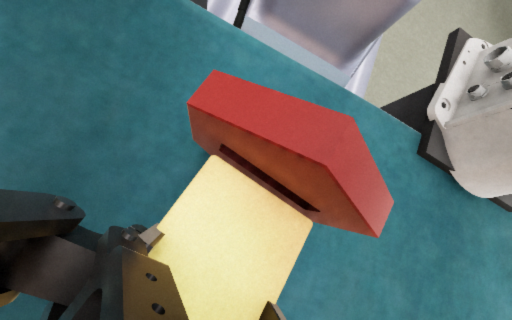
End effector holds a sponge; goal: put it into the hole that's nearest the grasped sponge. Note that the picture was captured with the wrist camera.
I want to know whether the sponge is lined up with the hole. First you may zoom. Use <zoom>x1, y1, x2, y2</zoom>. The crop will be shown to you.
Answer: <zoom>90, 20, 390, 320</zoom>
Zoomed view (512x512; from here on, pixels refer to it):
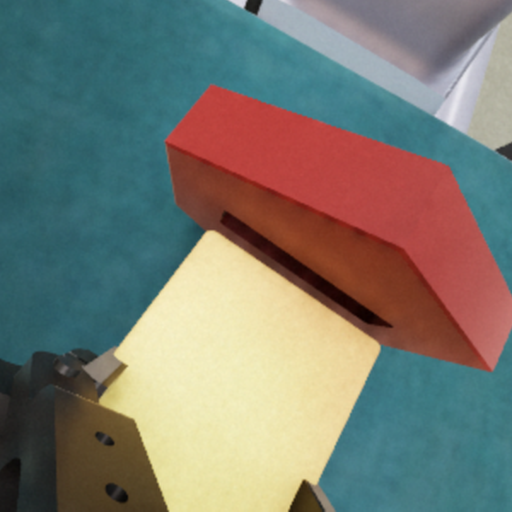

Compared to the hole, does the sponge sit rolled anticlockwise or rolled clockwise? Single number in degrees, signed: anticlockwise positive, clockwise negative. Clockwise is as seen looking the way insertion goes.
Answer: 0

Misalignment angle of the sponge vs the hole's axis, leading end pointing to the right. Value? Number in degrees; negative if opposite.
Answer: -2

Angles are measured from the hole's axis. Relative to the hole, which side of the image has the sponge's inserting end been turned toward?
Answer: Left

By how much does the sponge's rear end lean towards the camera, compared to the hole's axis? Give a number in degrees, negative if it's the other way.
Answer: 7

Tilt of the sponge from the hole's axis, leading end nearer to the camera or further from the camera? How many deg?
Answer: 7° further

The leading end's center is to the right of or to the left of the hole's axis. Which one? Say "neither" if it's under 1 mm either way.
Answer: neither

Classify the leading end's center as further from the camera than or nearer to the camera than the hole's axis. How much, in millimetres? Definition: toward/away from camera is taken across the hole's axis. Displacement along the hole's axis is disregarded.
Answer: Can't tell exactly from this view: probably between 10 mm nearer and 3 mm further. A closer look or another angle would help.

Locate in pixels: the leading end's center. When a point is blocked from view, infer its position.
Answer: (290, 291)

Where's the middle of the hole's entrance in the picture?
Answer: (303, 272)

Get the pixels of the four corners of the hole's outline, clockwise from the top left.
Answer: (224, 209), (396, 328), (367, 324), (219, 222)

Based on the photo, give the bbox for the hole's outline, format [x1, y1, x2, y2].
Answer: [219, 209, 396, 328]

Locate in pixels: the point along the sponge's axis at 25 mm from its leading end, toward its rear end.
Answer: (251, 357)

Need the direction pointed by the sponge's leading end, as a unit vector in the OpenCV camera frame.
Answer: [0.49, -0.78, 0.38]

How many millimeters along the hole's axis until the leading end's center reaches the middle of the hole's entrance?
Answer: 8 mm

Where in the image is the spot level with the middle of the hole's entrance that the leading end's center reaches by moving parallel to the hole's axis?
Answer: (302, 270)

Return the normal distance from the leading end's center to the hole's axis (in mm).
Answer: 2
